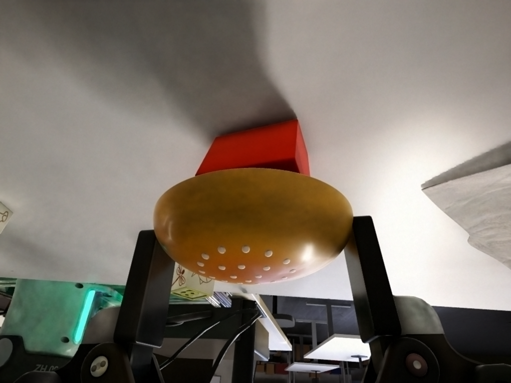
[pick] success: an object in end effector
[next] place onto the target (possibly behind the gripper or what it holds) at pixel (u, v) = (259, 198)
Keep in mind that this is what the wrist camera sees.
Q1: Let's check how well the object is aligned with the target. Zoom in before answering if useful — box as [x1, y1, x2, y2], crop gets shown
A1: [140, 40, 440, 340]
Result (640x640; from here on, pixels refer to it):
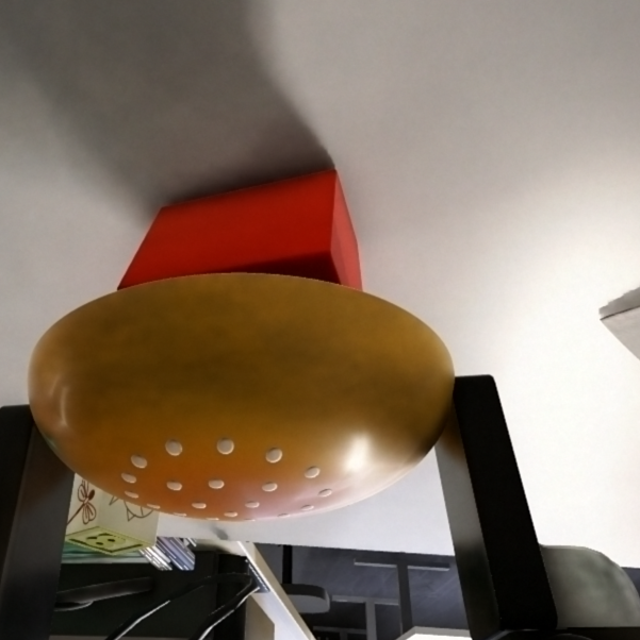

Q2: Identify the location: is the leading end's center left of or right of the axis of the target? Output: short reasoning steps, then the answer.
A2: Leading end at (241, 395), target at (254, 338)
Gap along the axis ≈ 12.9 mm
Pushed straight on, it lands at (245, 336)
Its miss has a component of 8.5 px left
Scale that way ≈ 5.14 px/mm
Offset = 8.5 / 5.14 = 1.7 mm
Answer: left

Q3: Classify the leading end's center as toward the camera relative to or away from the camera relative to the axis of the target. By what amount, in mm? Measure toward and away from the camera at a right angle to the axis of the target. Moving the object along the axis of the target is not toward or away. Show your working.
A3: Leading end at (241, 395), target at (254, 338)
Gap along the axis ≈ 12.9 mm
Pushed straight on, it lands at (245, 336)
Its miss has a component of 1.3 px toward the camera
Scale that way ≈ 2.86 px/mm
Offset = 1.3 / 2.86 = 0.5 mm
Answer: 0.5 mm toward

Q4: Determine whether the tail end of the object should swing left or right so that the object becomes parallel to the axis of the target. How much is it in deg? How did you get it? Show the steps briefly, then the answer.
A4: Leading end at (241, 395)
10 mm back along its center line: (241, 447)
If it were straight, that would be at (237, 446)
The difference has a component of 3.5 px right
At about 5.79 px/mm, that's 3.5 / 5.79 = 0.6 mm
Its tail end leans asin(0.6 / 10) = 3° that way, so its leading end points left
Answer: 3° left

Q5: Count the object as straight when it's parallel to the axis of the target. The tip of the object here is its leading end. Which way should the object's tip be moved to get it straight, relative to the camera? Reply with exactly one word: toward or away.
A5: away

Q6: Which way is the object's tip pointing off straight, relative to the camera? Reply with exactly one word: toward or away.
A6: toward

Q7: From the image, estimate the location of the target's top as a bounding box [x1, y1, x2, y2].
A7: [112, 251, 374, 398]

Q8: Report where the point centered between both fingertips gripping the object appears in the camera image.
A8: (244, 377)

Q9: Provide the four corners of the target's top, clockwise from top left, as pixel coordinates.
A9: (112, 290), (331, 251), (374, 379), (200, 398)

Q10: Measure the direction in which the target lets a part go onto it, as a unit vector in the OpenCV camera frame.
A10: [0.06, -0.81, 0.58]

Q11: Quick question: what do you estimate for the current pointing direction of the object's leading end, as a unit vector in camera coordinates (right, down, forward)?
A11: [0.00, -0.84, 0.54]
